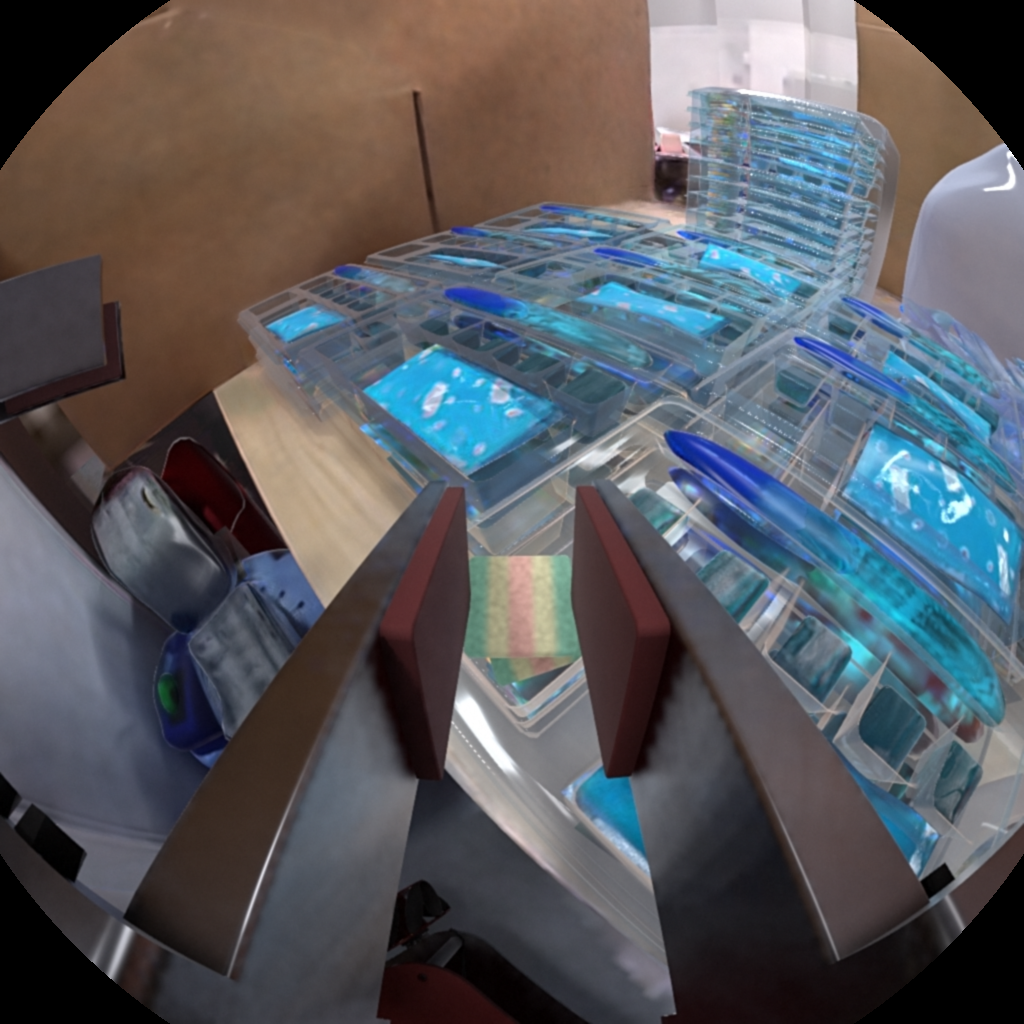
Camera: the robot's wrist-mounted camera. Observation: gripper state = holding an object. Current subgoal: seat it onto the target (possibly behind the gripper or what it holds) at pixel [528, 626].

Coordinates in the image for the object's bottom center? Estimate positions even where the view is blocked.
[520, 607]
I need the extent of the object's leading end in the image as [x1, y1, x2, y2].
[465, 561, 578, 658]
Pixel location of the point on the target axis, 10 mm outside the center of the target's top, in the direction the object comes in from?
[525, 605]
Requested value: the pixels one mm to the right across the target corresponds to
4.5
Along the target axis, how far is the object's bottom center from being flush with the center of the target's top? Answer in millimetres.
12.5 mm
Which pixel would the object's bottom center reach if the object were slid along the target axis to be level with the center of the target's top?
[525, 633]
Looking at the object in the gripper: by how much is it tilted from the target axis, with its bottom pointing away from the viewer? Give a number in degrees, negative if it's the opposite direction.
0
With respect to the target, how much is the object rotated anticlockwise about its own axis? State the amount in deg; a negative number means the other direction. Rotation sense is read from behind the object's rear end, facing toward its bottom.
-17
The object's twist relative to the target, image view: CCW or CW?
CW
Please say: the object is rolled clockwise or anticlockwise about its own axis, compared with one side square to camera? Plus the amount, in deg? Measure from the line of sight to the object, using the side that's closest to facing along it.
Anticlockwise, 2°
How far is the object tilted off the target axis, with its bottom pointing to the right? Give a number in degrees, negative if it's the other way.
-5
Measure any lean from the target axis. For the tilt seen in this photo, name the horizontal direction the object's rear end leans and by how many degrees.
Right, 5°
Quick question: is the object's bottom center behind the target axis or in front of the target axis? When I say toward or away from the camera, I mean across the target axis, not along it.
In front
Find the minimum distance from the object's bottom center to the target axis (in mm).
1.9 mm
